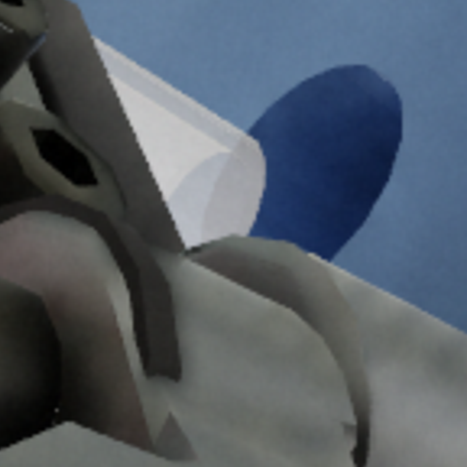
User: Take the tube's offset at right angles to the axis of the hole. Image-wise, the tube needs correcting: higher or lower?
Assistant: Higher

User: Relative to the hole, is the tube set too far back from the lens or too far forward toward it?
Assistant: Too far back from the lens, 4 mm.

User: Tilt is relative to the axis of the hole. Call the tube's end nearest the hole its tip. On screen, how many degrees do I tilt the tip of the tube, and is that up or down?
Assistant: 4°, down

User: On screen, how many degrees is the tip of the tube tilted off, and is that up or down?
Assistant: 4°, up
